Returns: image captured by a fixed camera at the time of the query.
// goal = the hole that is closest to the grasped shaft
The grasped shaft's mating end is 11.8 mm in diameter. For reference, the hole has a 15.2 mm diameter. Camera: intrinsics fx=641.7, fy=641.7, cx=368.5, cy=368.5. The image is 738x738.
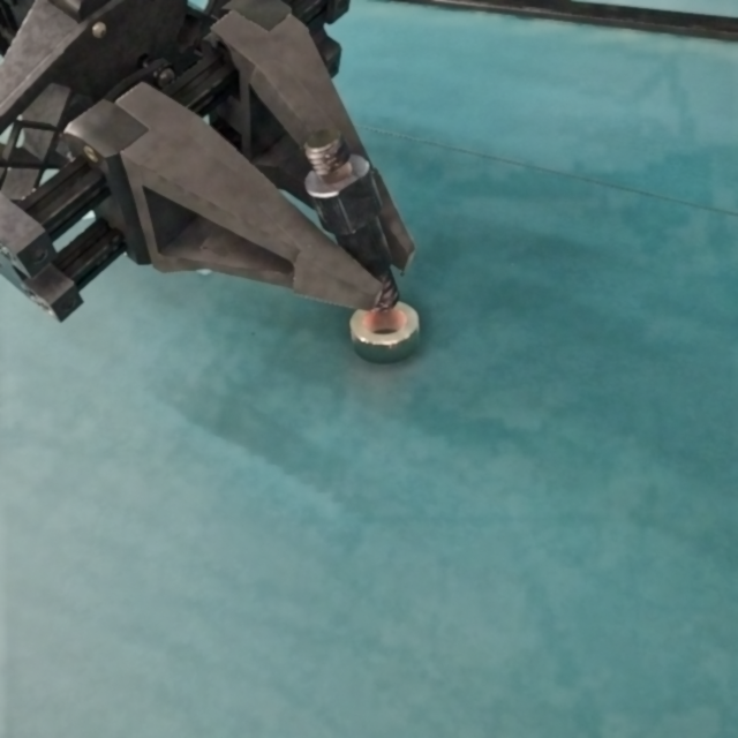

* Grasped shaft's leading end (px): (383, 302)
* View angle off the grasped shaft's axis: 47°
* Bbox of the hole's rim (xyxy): [363, 308, 405, 334]
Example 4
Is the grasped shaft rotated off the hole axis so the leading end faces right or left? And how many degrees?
12° right
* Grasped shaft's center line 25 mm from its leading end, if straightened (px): (379, 242)
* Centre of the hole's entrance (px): (384, 321)
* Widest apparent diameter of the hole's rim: 41 px
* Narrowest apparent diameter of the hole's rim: 26 px
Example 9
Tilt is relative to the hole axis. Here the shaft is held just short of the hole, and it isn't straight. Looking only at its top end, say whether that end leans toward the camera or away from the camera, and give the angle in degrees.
Toward the camera, 7°
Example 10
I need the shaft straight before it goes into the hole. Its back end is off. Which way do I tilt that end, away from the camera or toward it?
Away from the camera.
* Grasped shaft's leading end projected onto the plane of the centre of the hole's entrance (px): (385, 320)
